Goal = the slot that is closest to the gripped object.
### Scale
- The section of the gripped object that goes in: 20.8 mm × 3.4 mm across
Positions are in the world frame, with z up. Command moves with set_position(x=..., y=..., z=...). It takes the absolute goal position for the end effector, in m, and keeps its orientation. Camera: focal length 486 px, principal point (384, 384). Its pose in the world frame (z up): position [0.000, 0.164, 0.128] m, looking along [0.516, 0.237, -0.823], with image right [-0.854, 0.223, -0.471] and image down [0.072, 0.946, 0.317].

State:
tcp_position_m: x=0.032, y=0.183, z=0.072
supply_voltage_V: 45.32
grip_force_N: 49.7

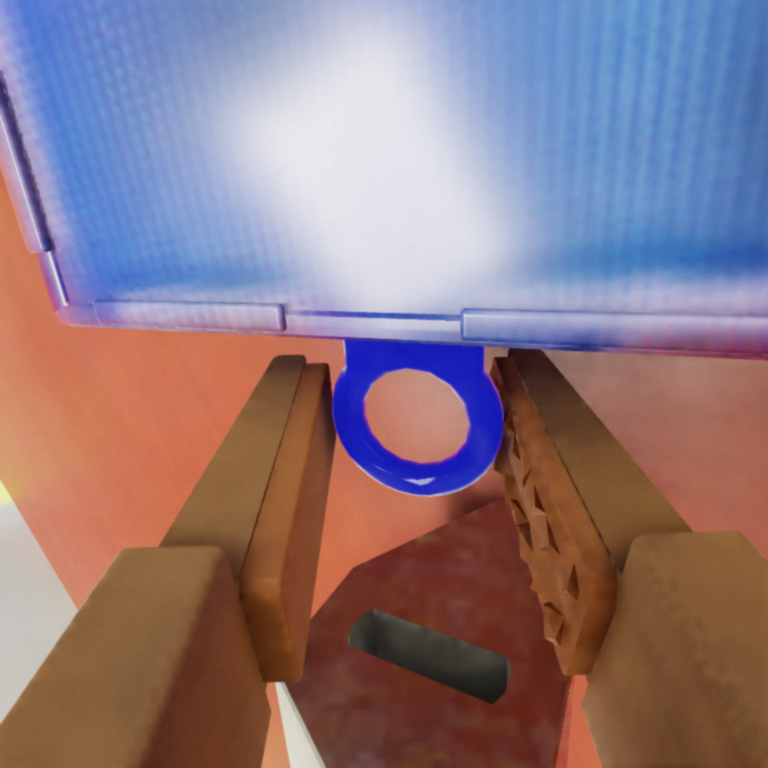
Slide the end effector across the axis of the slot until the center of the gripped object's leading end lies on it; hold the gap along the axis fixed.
set_position(x=0.034, y=0.183, z=0.068)
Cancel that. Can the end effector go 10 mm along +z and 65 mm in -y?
set_position(x=0.032, y=0.118, z=0.082)
